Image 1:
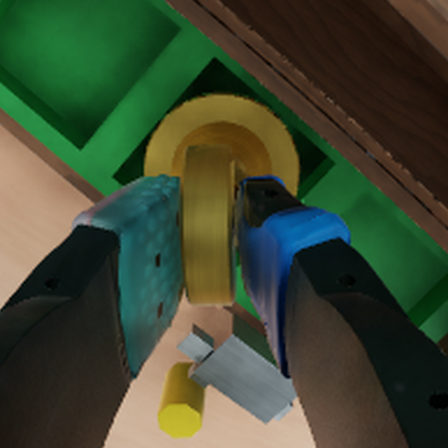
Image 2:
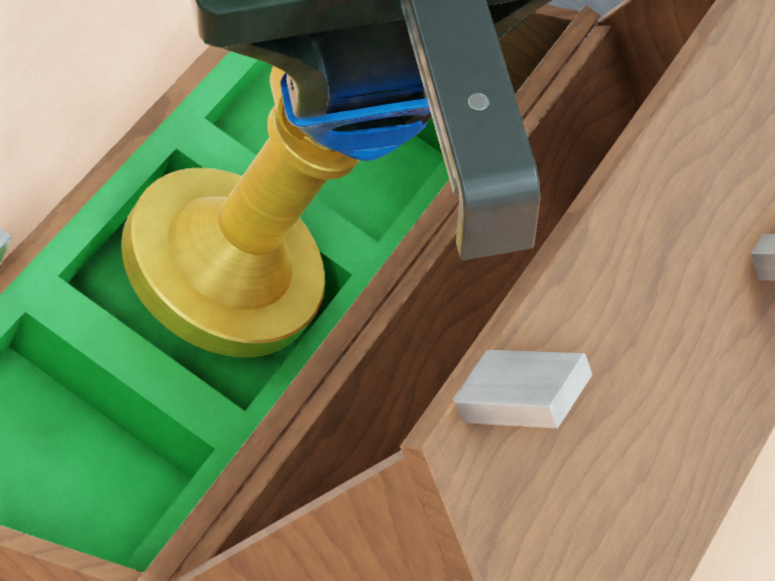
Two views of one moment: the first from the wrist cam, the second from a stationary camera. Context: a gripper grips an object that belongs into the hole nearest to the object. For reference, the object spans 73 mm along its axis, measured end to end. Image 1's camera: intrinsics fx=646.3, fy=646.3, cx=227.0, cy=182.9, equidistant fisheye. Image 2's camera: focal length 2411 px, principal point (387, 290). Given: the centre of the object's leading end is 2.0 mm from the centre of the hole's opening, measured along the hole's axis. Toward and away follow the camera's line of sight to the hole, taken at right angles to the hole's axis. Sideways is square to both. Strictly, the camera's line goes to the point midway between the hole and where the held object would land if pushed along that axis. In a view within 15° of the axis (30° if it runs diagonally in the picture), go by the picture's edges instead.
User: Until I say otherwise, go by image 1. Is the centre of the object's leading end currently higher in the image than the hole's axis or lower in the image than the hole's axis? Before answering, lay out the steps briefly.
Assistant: Leading end at (222, 167), hole at (222, 170)
Gap along the axis ≈ 2.0 mm
Pushed straight in, it lands at (222, 165)
Its miss has a component of 4.2 px up in the image
Scale that way ≈ 3.62 px/mm
Offset = 4.2 / 3.62 = 1.2 mm
Answer: higher
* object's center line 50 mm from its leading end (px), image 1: (213, 212)
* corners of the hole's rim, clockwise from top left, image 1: (214, 55), (337, 163), (230, 275), (110, 176)
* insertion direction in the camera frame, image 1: [0.03, -0.28, 0.96]
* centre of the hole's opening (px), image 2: (209, 275)
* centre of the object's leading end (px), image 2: (218, 269)
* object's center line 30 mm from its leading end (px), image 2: (283, 179)
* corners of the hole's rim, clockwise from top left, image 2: (175, 147), (353, 274), (245, 412), (56, 276)
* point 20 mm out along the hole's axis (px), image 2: (243, 215)
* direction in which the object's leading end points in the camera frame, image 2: [-0.45, 0.54, 0.71]
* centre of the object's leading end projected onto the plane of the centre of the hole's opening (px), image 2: (215, 275)
